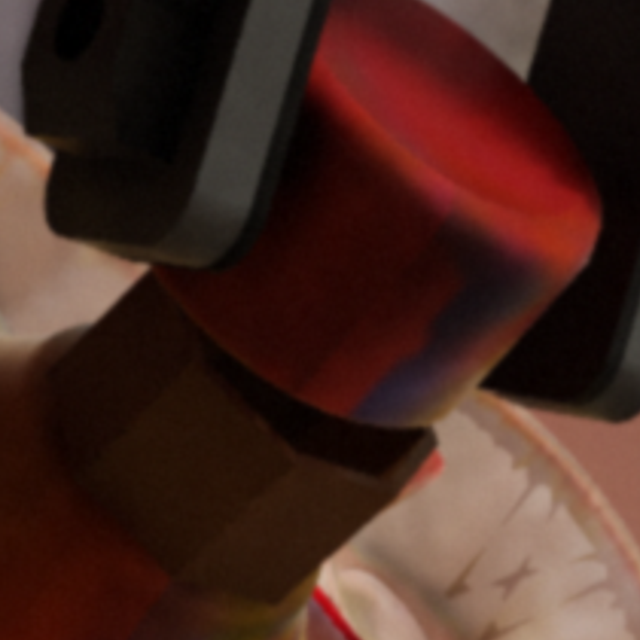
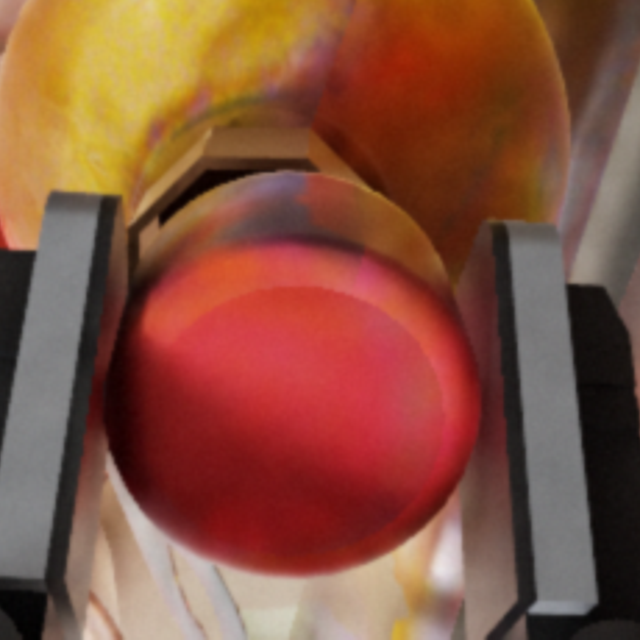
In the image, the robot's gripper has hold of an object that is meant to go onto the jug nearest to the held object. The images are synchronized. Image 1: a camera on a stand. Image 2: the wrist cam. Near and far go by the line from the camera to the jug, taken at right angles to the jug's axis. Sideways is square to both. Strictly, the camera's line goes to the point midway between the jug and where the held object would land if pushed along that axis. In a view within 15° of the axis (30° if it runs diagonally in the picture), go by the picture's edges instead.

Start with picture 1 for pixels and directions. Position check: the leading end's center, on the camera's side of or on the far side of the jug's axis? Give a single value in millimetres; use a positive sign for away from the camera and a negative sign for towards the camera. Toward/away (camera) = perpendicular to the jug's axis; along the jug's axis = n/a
-0.4
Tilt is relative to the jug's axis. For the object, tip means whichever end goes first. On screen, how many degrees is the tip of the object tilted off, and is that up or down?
6°, down
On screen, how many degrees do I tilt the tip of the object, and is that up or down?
6°, up
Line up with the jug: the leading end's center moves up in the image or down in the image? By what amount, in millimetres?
down, 5.4 mm
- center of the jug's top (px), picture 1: (304, 352)
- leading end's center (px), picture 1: (289, 278)
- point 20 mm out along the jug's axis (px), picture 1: (458, 206)
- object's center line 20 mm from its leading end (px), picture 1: (427, 110)
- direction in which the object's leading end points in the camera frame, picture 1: [-0.62, 0.67, 0.42]
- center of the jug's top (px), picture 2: (254, 280)
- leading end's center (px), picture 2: (289, 324)
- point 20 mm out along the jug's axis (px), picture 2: (242, 347)
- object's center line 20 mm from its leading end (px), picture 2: (295, 415)
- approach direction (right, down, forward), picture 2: [0.00, -0.21, 0.98]
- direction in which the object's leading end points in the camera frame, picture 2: [-0.06, -0.29, 0.96]
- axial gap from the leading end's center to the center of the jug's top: 4.1 mm
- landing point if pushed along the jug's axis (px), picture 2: (291, 311)
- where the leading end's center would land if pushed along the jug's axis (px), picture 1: (258, 308)
